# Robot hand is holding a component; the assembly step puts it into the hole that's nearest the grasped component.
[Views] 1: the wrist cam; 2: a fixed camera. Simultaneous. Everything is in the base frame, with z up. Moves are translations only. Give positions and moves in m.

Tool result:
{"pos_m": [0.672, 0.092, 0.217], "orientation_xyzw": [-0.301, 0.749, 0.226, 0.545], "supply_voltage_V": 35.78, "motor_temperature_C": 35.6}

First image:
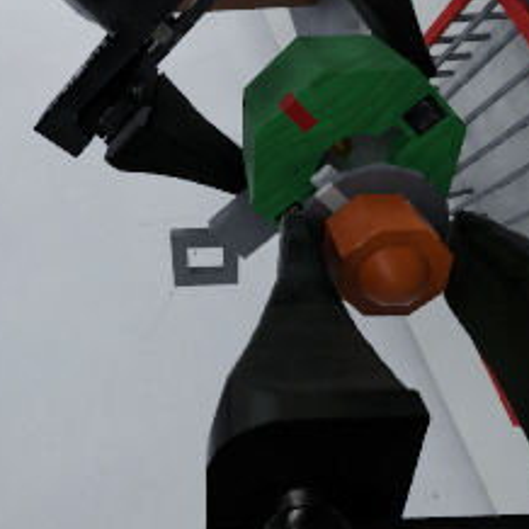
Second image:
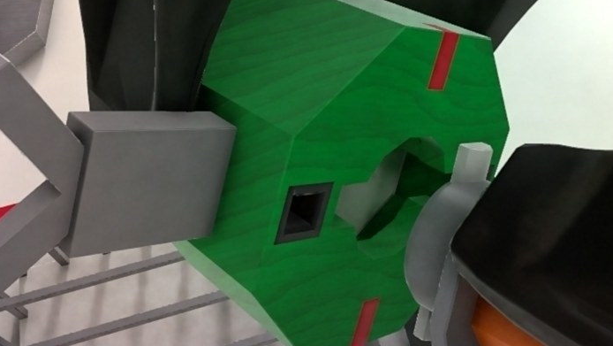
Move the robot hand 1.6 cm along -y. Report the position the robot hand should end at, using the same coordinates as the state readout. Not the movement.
[0.672, 0.076, 0.217]
